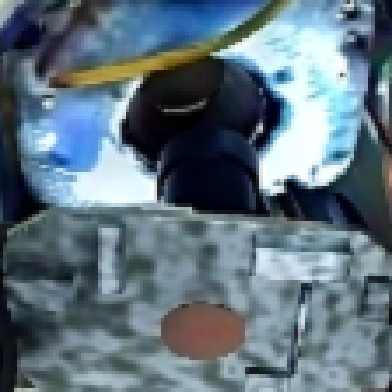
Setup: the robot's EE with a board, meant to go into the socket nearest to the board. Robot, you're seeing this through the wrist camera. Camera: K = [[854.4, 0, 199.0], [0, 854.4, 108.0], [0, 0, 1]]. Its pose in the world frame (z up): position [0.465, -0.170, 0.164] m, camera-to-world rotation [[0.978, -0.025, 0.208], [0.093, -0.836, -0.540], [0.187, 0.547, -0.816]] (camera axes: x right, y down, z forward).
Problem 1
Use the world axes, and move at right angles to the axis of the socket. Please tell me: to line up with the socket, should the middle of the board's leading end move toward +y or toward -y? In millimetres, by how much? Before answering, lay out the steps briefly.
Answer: Move to the right ≈ 0.3 mm, along [0.94, 0.35, 0.00]
Move further from the camera ≈ -1.8 mm, along [0.35, -0.94, 0.00]
y: 0.3 × 0.35 + -1.8 × -0.94 = 1.8 mm
Answer: 1.8 mm +y

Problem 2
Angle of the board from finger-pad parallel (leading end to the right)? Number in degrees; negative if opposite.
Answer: 1

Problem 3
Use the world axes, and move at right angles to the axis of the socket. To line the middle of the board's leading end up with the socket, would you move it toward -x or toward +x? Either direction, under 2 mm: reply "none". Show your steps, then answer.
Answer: Move to the right ≈ 0.3 mm, along [0.94, 0.35, 0.00]
Move further from the camera ≈ -1.8 mm, along [0.35, -0.94, 0.00]
x: 0.3 × 0.94 + -1.8 × 0.35 = -0.3 mm
Answer: none

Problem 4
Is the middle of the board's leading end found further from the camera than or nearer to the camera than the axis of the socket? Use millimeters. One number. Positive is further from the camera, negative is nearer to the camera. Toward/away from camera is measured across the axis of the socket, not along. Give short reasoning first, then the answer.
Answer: Leading end at (209, 164), socket at (196, 117)
Gap along the axis ≈ 10.7 mm
Pushed straight in, it lands at (197, 126)
Its miss has a component of 8.4 px further from the camera
Scale that way ≈ 4.77 px/mm
Offset = 8.4 / 4.77 = 1.8 mm
Answer: 1.8

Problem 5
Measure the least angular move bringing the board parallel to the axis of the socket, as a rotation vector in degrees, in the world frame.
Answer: [-4, 13, 0]

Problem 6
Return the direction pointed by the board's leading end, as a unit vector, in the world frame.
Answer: [0.22, 0.07, -0.97]

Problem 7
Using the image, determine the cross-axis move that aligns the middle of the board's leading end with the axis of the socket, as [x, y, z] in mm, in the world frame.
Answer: [-0.3, 1.8, 0.0]

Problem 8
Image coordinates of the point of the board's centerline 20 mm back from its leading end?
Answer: (205, 255)

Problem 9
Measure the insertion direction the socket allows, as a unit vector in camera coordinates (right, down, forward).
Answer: [-0.19, -0.55, 0.82]

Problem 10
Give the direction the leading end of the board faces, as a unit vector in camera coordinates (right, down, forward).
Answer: [0.04, -0.59, 0.80]

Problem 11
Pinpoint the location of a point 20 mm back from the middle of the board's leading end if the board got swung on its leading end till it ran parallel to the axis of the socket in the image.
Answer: (237, 249)

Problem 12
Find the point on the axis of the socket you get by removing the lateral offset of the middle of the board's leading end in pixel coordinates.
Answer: (208, 155)

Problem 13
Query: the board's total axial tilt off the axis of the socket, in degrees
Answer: 13
